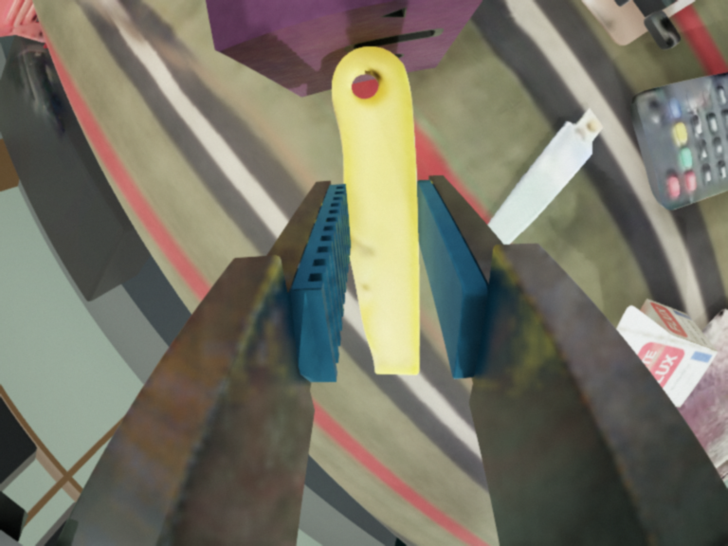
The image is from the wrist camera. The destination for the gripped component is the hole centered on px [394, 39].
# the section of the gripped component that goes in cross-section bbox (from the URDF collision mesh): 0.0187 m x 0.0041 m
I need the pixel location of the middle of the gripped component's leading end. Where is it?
[366, 47]
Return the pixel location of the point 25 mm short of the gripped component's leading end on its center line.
[376, 146]
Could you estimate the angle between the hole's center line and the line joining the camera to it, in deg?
74
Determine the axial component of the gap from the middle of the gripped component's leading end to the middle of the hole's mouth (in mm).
1
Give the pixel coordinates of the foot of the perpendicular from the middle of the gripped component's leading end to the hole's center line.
[395, 44]
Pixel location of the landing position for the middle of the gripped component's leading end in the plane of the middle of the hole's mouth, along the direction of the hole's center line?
[365, 42]
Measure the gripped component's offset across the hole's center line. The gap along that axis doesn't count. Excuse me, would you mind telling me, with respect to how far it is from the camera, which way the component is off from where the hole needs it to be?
Too near the camera
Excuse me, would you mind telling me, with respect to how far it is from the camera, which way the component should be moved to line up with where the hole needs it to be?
Farther from the camera
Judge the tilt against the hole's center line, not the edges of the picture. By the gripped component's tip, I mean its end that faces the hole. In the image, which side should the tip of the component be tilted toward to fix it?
Left
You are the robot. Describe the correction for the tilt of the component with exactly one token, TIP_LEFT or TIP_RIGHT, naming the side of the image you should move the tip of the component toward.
TIP_LEFT
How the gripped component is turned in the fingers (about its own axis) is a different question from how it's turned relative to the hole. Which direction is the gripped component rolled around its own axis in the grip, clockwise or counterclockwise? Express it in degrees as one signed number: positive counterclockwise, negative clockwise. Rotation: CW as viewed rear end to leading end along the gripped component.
1
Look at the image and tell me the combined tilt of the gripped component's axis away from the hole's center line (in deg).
8
